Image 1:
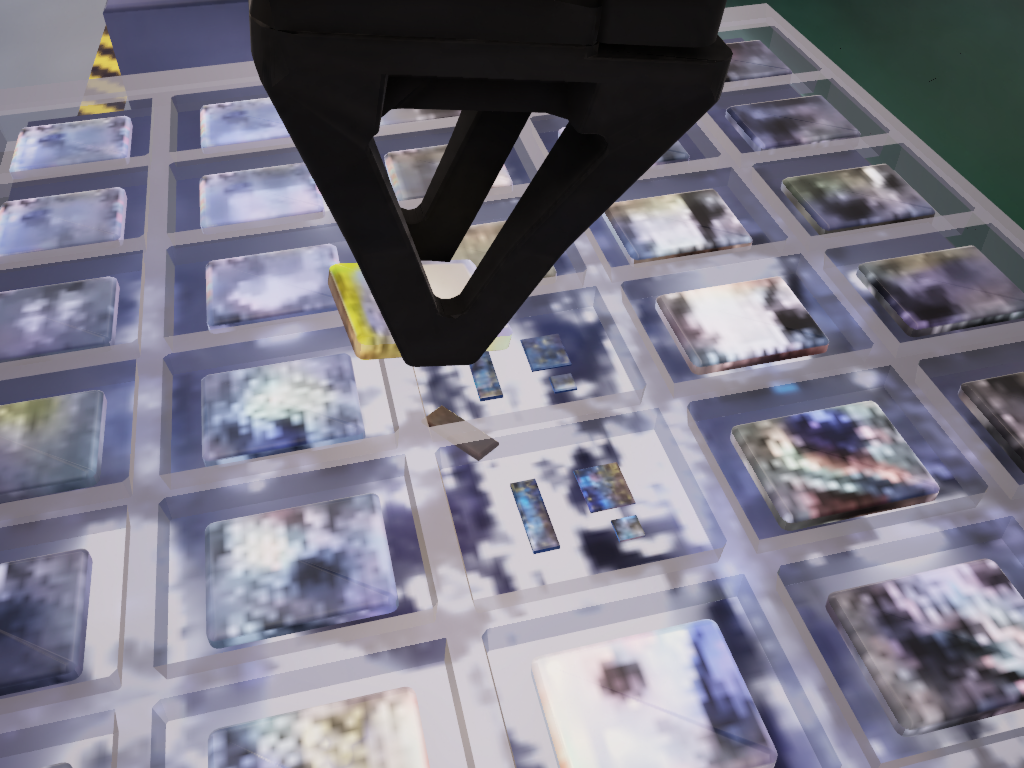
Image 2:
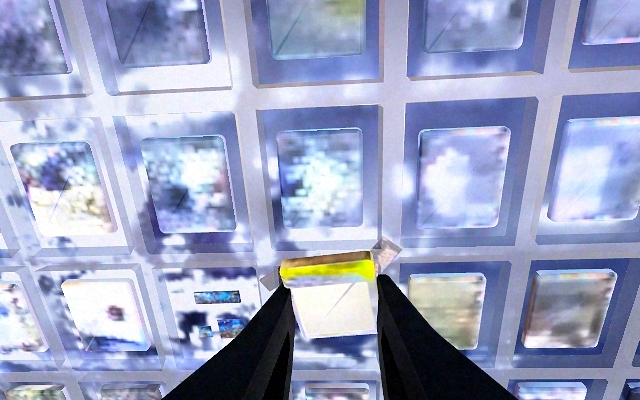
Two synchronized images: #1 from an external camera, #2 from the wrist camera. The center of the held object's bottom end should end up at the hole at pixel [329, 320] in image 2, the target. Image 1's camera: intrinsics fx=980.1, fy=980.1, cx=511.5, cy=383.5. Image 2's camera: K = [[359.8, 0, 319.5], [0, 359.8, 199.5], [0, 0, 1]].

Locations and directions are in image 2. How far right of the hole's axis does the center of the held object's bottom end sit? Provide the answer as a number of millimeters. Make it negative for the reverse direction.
1.6

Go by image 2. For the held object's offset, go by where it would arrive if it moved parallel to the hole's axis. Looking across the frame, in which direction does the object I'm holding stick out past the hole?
To the right.

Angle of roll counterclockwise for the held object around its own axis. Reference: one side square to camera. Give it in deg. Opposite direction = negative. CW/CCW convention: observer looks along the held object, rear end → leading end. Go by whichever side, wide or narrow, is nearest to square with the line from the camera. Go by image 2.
10

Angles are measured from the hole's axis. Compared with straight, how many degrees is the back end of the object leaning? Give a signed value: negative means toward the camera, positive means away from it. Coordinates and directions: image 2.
+13°

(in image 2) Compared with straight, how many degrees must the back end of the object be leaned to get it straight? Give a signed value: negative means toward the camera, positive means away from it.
-13°

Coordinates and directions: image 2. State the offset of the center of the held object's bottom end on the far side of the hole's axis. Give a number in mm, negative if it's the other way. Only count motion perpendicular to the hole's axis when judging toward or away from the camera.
-21.1

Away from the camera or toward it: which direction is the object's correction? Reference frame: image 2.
Away from the camera.

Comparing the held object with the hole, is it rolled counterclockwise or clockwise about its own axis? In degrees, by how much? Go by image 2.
counterclockwise, 7°

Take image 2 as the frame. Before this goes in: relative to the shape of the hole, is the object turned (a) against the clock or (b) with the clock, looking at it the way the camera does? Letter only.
a

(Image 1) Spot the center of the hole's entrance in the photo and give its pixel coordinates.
(518, 351)

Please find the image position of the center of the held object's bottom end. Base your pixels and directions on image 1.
(417, 316)

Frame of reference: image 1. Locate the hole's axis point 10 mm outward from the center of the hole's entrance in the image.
(518, 314)

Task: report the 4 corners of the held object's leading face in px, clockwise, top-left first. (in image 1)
(325, 282), (468, 276), (510, 352), (356, 363)

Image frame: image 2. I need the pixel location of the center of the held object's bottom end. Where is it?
(334, 291)

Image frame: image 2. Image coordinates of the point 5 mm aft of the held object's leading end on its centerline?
(334, 304)

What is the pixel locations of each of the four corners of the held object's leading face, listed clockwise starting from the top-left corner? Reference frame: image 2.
(280, 257), (371, 247), (382, 320), (304, 326)

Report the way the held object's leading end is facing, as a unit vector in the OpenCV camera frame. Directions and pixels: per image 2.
[0.04, -0.57, 0.82]

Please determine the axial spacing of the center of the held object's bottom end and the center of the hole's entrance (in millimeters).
11.7 mm

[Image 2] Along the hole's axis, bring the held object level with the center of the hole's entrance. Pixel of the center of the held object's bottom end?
(334, 270)

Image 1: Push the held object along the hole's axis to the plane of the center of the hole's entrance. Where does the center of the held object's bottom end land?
(421, 359)
